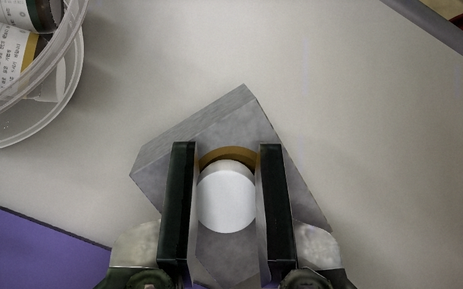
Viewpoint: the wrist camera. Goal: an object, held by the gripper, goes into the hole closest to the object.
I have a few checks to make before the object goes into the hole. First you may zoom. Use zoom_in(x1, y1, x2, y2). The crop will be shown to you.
zoom_in(150, 120, 290, 260)
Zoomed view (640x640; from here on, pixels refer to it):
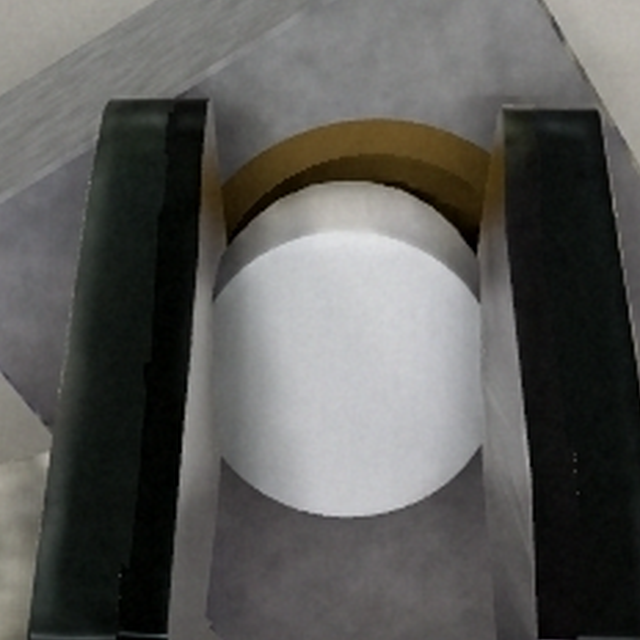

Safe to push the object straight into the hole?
Not yet. Tilt the object's tail end 5° right and 8° away from the camera, pivoting on its leading end. Move the object 1.6 mm right. Then push it straight in.
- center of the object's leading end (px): (350, 309)
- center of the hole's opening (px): (369, 298)
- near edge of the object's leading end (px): (325, 181)
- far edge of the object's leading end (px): (375, 431)
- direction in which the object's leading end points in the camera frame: [0.01, -0.22, 0.97]
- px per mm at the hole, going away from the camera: 11.3
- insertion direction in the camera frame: [-0.11, -0.34, 0.93]
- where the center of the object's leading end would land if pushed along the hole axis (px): (347, 294)
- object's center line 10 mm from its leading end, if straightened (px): (363, 374)
